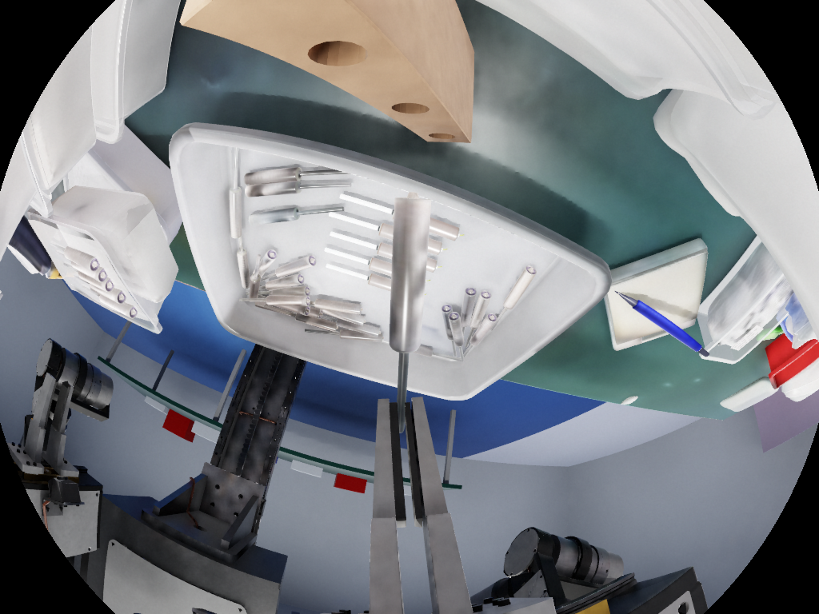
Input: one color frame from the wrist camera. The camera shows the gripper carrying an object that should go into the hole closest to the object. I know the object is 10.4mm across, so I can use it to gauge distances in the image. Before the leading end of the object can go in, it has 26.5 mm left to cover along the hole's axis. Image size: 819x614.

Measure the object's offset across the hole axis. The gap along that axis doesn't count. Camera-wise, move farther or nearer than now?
Farther
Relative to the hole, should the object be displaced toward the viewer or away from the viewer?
Away from the viewer
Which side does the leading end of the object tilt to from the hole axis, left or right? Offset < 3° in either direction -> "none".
none
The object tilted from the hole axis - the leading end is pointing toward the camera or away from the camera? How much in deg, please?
1° toward
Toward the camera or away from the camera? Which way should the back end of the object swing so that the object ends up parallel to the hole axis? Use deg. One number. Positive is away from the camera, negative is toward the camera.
-1
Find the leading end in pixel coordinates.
x=413, y=191
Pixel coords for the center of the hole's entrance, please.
x=410, y=108
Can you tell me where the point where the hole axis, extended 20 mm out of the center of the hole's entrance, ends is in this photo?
x=406, y=170
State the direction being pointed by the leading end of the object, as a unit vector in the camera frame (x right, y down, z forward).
[0.06, -0.93, -0.37]
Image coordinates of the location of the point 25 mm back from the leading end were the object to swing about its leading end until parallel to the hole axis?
x=408, y=275
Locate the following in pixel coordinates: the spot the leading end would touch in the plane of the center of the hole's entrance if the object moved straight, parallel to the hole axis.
x=418, y=104
